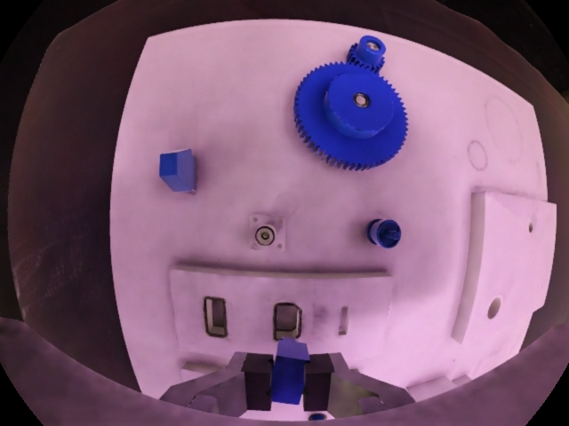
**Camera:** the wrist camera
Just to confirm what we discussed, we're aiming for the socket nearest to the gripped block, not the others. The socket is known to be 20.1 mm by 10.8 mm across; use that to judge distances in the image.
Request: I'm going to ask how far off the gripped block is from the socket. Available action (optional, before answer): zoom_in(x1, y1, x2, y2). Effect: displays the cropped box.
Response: zoom_in(220, 280, 360, 420)
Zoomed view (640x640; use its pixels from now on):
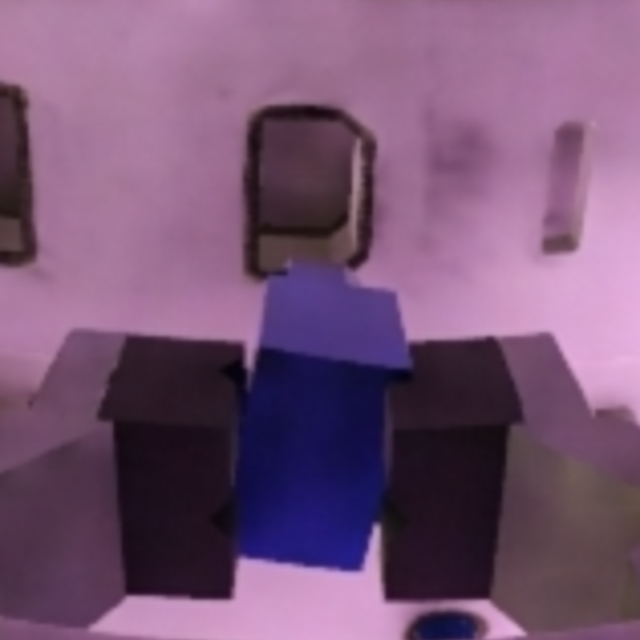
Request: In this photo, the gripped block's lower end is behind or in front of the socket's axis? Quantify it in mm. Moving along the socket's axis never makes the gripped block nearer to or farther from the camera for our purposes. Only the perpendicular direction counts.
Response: behind, 9 mm
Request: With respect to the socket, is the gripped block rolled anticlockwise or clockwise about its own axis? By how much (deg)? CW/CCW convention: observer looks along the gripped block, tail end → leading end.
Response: clockwise, 7.3 degrees
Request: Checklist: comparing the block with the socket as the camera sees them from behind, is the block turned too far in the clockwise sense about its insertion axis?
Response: Yes
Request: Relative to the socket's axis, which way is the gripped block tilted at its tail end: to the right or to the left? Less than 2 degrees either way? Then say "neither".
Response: neither
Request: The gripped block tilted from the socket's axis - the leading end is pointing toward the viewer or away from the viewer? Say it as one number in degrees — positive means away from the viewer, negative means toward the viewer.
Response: 10.4
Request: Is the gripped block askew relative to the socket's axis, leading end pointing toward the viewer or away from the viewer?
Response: away
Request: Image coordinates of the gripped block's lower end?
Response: [312, 331]
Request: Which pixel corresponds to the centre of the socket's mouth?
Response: [309, 200]
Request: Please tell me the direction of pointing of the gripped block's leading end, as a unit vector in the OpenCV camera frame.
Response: [0.02, 0.18, 0.98]
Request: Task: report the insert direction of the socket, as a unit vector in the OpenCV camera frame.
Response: [-0.01, 0.00, 1.00]
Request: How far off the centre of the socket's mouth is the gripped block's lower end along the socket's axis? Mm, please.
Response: 13 mm
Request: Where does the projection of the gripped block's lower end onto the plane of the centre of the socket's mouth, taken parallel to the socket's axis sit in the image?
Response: [309, 265]
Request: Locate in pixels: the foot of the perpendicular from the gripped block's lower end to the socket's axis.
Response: [311, 262]
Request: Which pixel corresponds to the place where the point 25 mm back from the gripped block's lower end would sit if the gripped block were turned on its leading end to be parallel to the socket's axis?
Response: [319, 499]
